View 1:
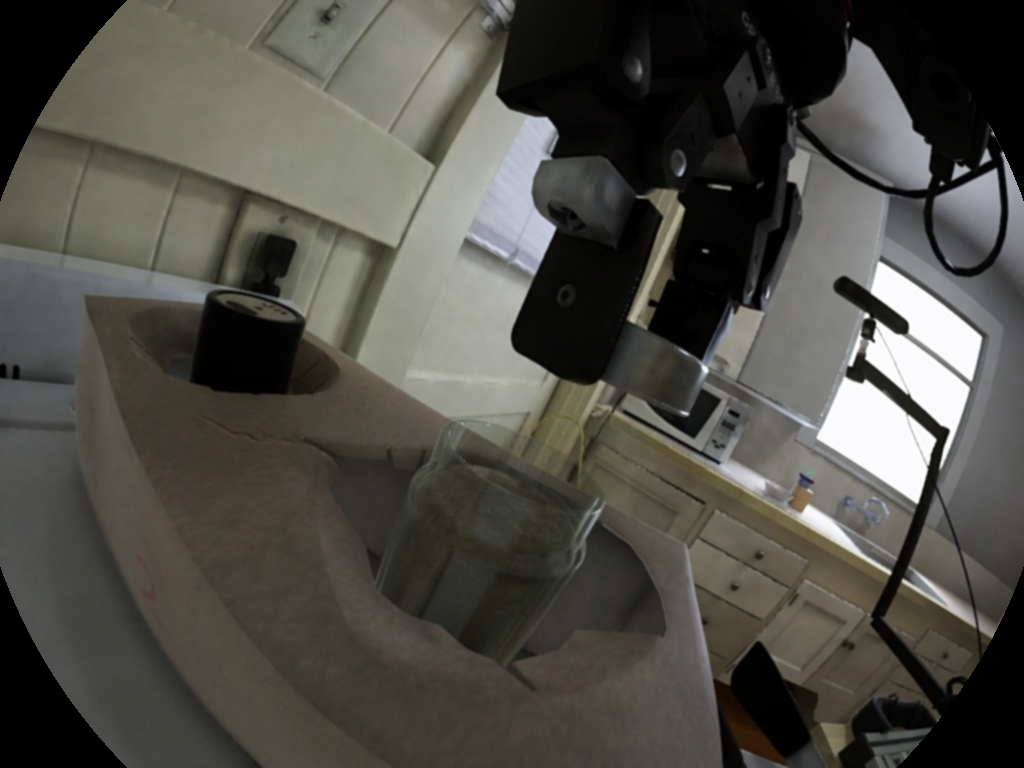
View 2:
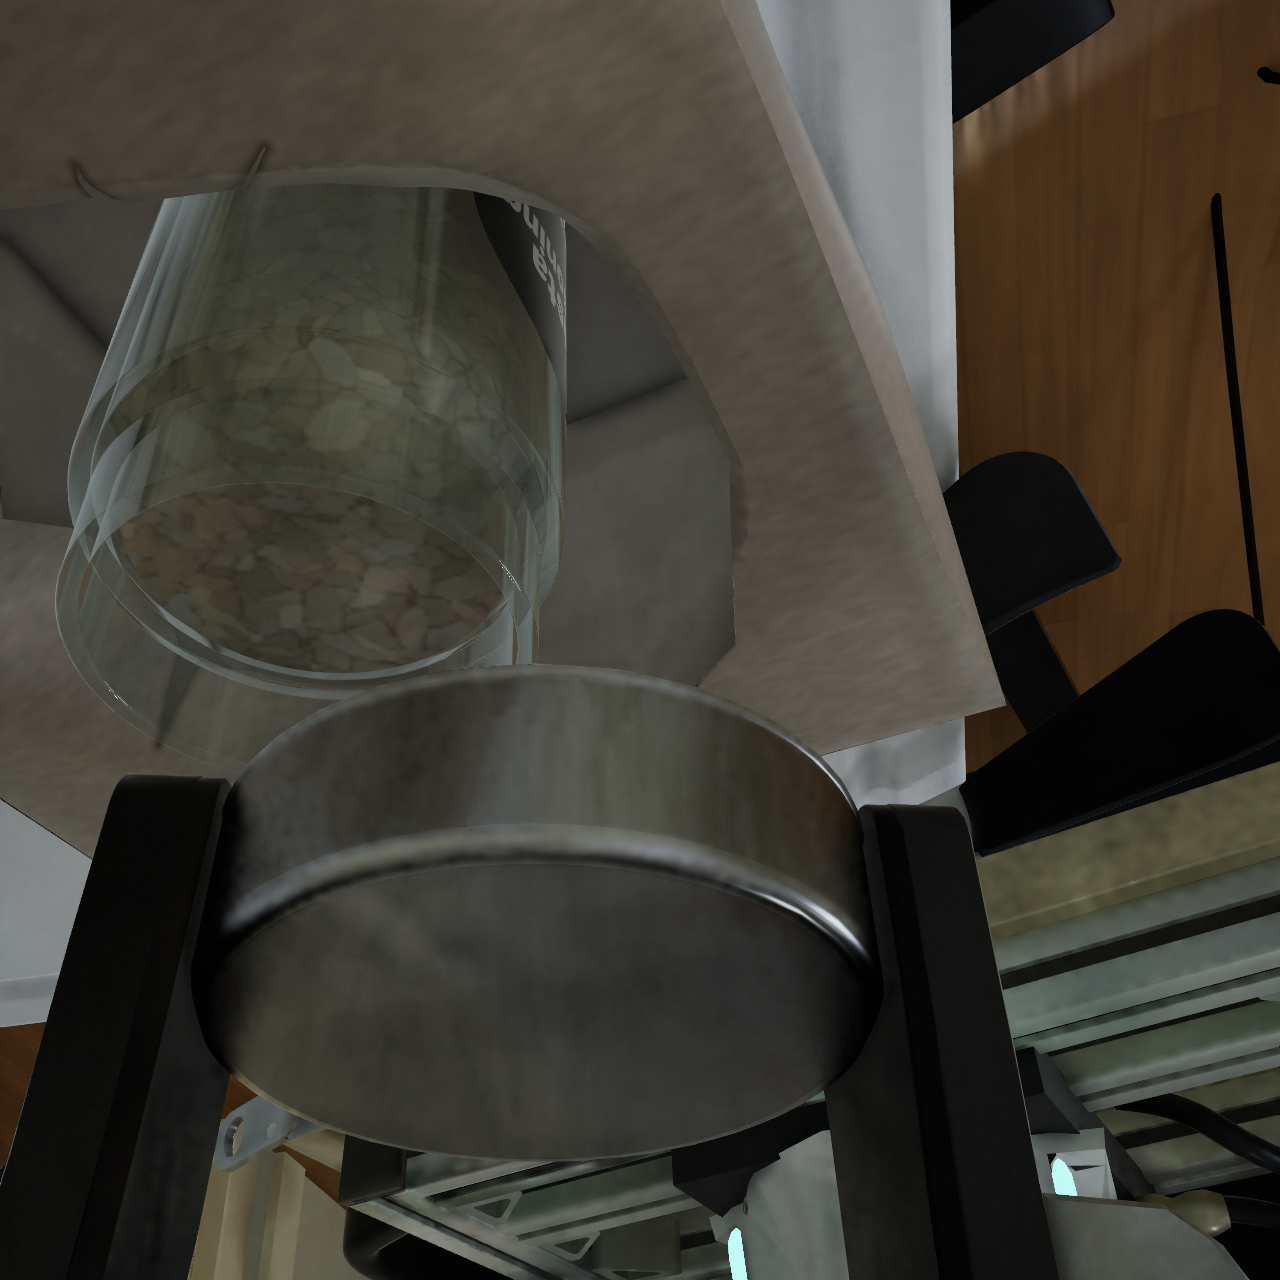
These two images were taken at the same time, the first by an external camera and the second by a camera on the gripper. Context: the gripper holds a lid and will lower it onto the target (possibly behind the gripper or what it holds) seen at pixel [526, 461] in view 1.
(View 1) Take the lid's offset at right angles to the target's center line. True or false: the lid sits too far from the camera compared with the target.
True
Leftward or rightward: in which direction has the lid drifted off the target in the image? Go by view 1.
Rightward
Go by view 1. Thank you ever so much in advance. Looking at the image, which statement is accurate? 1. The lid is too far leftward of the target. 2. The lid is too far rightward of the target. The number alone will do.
2
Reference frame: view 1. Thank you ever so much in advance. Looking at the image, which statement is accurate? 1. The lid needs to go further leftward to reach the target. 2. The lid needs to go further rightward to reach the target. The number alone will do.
1
